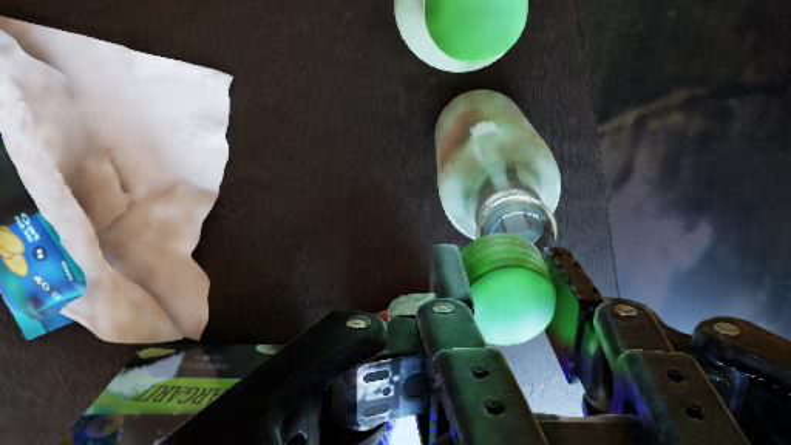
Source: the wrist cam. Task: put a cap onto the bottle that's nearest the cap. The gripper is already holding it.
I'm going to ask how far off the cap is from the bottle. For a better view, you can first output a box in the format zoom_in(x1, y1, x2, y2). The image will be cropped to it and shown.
zoom_in(410, 140, 630, 360)
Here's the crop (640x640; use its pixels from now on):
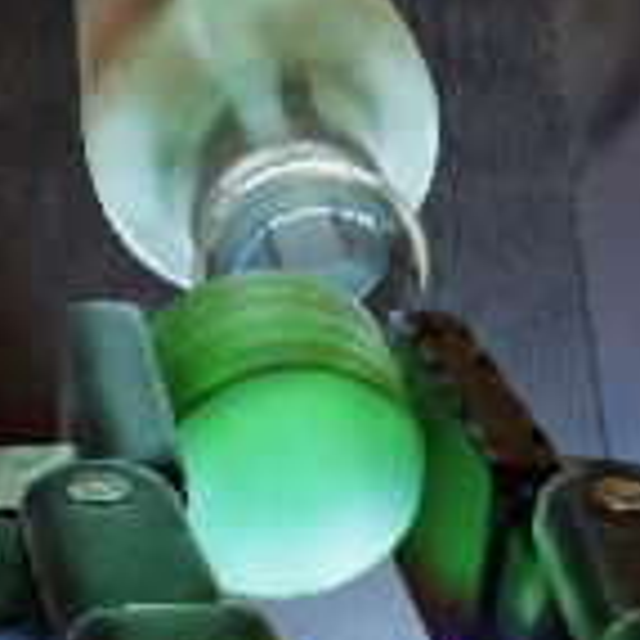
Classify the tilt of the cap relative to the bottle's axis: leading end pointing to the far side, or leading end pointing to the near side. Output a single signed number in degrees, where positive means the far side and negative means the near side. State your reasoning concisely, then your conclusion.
Leading end at [256, 382]
10 mm back along its center line: [273, 439]
If it were straight, that would be at [268, 430]
The difference has a component of 10.1 px to the far side
At about 9.57 px/mm, that's 10.1 / 9.57 = 1.1 mm
Its rear end leans asin(1.1 / 10) = 6° that way, so its leading end points to the near side
Answer: -6
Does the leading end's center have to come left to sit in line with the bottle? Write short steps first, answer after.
Leading end at [256, 382], bottle at [335, 341]
Gap along the axis ≈ 4.5 mm
Pushed straight on, it lands at [251, 362]
Its miss has a component of 86.4 px left
Scale that way ≈ 10.08 px/mm
Offset = 86.4 / 10.08 = 8.6 mm
Answer: No
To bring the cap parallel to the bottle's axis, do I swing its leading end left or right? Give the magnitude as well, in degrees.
1 deg right
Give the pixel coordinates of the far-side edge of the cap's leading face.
[288, 484]
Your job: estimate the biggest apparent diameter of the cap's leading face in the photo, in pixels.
263
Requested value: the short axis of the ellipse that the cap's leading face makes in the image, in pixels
220
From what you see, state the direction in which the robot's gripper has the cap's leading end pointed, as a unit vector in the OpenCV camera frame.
[0.00, -0.45, 0.89]
